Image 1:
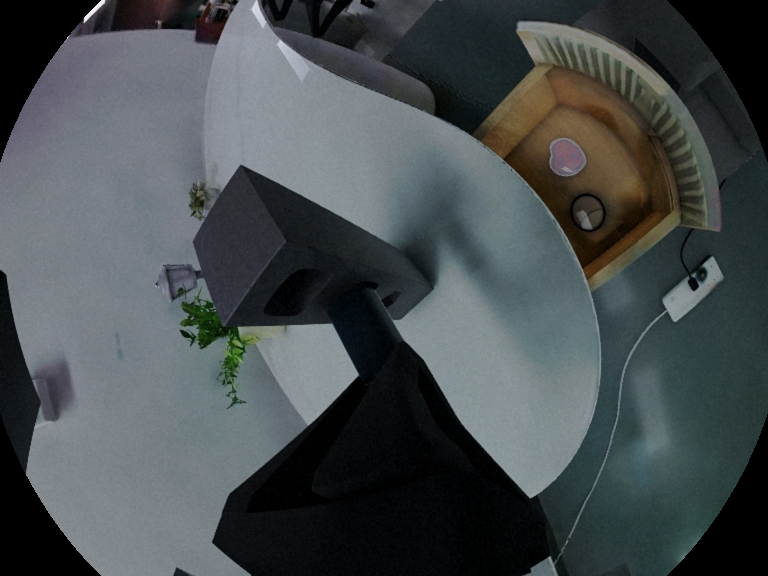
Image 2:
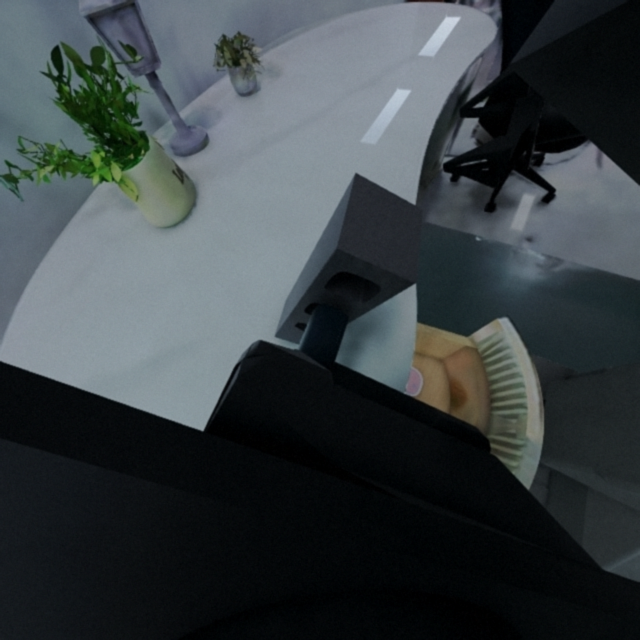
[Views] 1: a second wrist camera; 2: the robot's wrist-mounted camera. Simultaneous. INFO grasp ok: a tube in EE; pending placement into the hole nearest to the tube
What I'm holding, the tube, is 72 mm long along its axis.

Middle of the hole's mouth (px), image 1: (353, 299)
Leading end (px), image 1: (350, 301)
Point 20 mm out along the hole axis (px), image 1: (377, 331)
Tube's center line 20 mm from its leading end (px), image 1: (371, 339)
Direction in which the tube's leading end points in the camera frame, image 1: [-0.48, -0.81, 0.33]
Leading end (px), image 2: (331, 314)
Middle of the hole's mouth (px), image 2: (324, 313)
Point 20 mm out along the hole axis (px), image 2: (317, 341)
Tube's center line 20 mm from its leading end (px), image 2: (320, 342)
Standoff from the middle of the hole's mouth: 3 mm
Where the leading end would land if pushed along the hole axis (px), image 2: (332, 309)
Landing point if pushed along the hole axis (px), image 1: (346, 295)
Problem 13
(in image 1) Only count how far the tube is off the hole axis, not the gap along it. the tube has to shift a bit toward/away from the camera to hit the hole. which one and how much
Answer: away, 9 mm
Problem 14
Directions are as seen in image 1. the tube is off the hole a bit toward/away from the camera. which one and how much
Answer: toward, 9 mm
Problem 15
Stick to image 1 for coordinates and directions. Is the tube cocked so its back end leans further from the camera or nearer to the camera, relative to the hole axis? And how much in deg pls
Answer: Further, 1 degree
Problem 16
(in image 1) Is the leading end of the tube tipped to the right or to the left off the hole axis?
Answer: Right
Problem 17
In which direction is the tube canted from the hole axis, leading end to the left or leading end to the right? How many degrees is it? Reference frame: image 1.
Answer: Right, 8 degrees
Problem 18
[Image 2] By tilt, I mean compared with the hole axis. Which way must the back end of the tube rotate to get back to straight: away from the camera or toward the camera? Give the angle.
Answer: Away from the camera, 4°
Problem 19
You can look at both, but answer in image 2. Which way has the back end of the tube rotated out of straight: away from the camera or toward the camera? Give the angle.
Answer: Toward the camera, 4°
